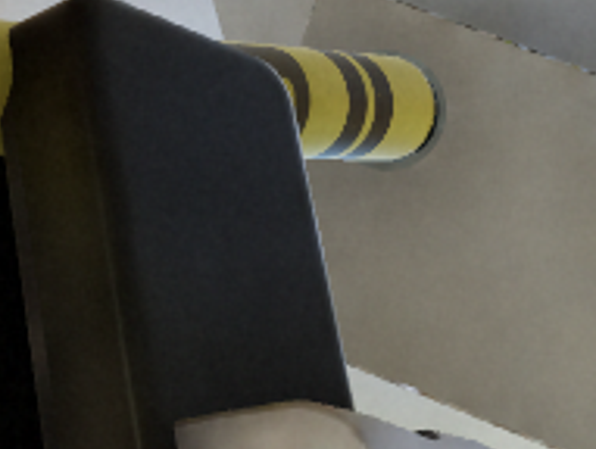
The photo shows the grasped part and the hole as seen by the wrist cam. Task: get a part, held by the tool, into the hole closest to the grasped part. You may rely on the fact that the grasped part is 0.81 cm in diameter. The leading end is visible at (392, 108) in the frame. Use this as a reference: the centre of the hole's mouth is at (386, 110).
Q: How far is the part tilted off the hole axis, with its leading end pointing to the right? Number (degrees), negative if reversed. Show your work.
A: Leading end at (392, 108)
10 mm back along its center line: (327, 104)
If it were straight, that would be at (372, 106)
The difference has a component of 47.0 px to the left
At about 13.26 px/mm, that's 47.0 / 13.26 = 3.5 mm
Its back end leans asin(3.5 / 10) = 20° that way, so its leading end points to the right
Final answer: 20
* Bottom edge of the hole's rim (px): (387, 162)
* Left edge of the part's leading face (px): (347, 108)
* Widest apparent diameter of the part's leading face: 104 px
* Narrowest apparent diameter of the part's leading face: 90 px
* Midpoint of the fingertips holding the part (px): (73, 89)
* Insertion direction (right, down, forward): [0.21, 0.09, 0.97]
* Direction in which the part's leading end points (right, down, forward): [0.55, 0.09, 0.83]

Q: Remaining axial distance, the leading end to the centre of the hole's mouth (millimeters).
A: Unclear when looking along the axis: about 15 to 36 mm. A side view would help.
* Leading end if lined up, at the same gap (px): (344, 108)
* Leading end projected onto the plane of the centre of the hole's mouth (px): (429, 110)
